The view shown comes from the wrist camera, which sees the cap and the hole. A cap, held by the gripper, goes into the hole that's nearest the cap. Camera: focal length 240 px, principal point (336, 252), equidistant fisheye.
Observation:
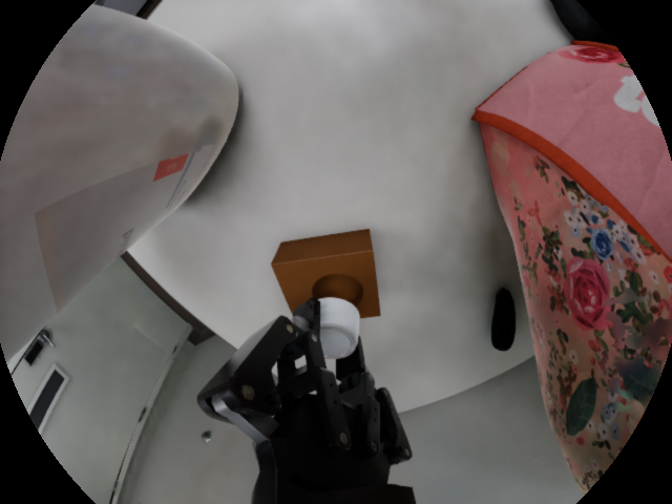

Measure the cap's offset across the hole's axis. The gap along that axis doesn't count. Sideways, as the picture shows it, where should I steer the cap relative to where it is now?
Further right

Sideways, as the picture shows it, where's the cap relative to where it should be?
Too far left

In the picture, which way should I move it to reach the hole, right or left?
right
